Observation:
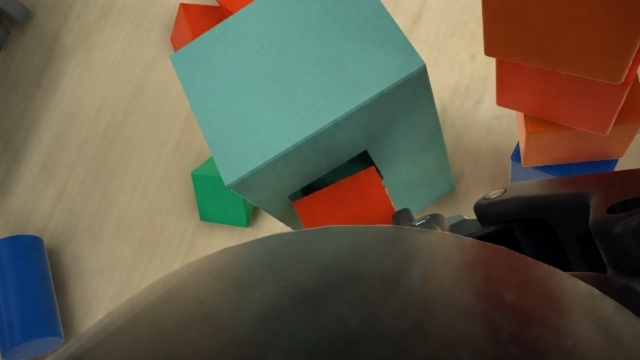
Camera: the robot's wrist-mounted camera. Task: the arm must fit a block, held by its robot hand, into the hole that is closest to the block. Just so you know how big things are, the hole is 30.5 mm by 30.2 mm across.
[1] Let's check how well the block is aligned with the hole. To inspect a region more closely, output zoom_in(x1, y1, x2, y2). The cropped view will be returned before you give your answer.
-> zoom_in(250, 110, 420, 280)
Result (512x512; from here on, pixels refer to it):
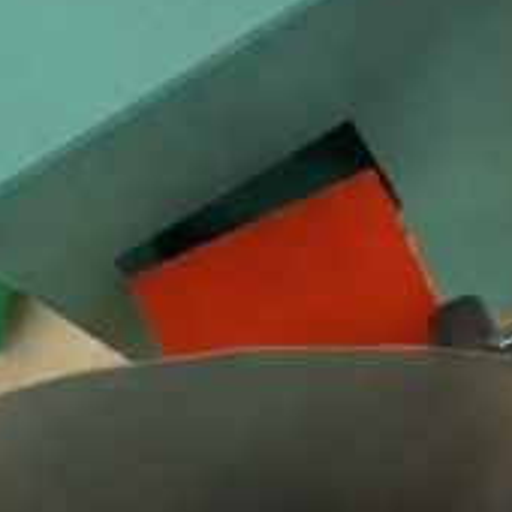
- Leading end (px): [280, 262]
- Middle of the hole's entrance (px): [266, 232]
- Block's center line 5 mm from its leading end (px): [295, 299]
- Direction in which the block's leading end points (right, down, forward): [-0.33, -0.85, 0.41]
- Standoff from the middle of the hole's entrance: 4.2 mm
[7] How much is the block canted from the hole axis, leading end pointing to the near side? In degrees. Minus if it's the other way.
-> 0
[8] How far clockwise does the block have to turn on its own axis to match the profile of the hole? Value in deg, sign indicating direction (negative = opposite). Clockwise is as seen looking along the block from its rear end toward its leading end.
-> -2
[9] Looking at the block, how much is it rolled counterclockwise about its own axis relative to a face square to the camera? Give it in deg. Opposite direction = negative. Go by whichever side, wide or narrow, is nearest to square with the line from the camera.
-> +6
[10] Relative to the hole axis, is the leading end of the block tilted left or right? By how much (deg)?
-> 6° right
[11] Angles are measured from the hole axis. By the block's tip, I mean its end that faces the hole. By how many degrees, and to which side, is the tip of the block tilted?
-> 6° to the right
